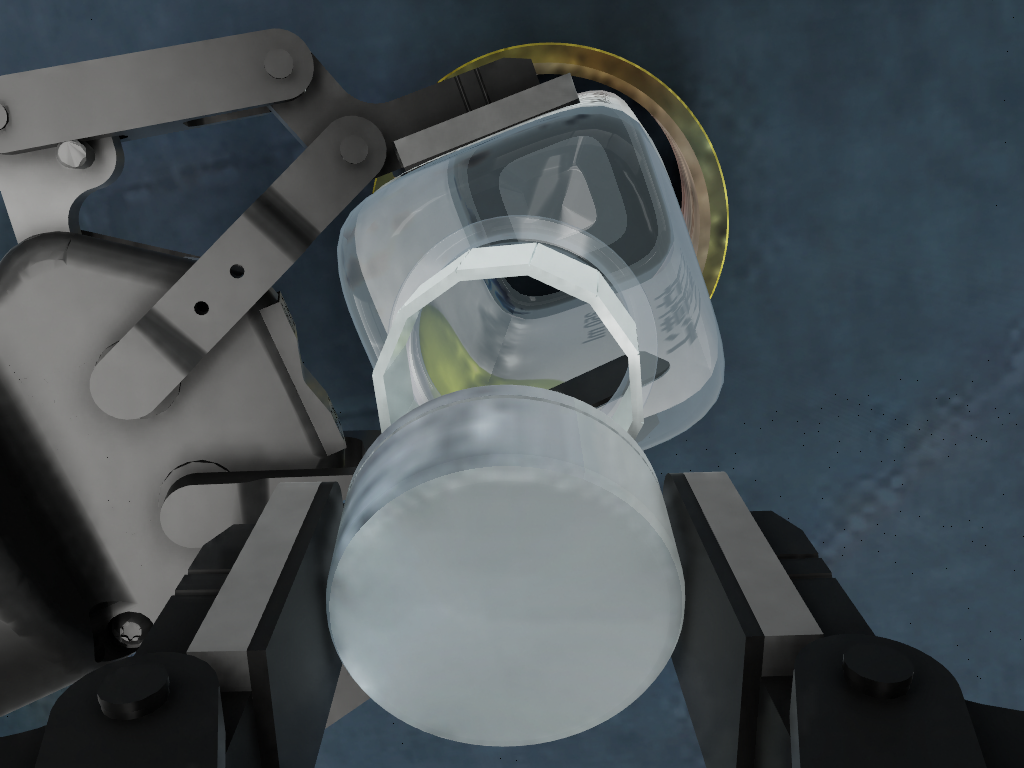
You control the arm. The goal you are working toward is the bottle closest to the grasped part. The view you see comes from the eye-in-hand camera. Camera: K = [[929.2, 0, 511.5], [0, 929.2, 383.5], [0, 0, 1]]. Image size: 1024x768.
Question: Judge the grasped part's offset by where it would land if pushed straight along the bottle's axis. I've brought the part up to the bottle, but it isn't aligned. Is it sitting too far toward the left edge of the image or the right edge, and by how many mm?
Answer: The right edge, 3.5 mm
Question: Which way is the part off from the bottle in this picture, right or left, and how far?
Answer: Right, 3.5 mm
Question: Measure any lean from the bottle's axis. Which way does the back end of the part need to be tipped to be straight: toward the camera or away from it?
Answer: The back end needs to be tipped toward the camera.
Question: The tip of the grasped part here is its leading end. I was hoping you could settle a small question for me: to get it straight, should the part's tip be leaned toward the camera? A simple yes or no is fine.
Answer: No
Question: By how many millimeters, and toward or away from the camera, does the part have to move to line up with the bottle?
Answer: 15.3 mm toward the camera.
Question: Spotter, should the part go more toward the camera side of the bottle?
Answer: Yes
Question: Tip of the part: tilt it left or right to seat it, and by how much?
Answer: Right by 7°
